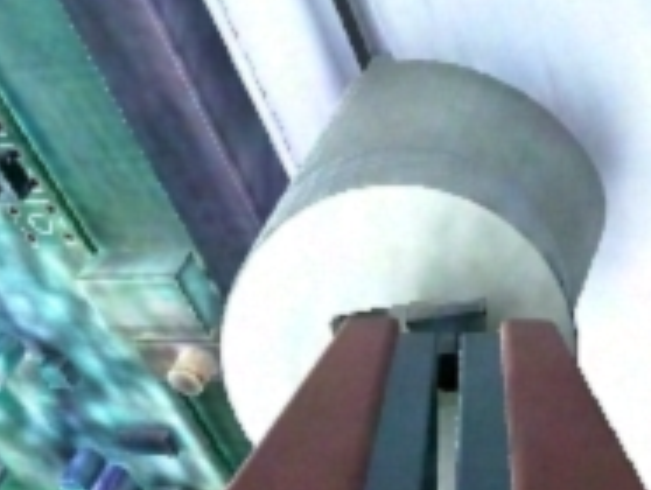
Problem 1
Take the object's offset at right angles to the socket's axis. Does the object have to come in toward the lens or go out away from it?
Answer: out
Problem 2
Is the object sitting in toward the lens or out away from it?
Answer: in
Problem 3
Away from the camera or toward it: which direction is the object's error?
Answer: Toward the camera.
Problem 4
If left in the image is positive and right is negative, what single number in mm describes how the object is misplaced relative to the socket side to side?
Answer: -4.1 mm
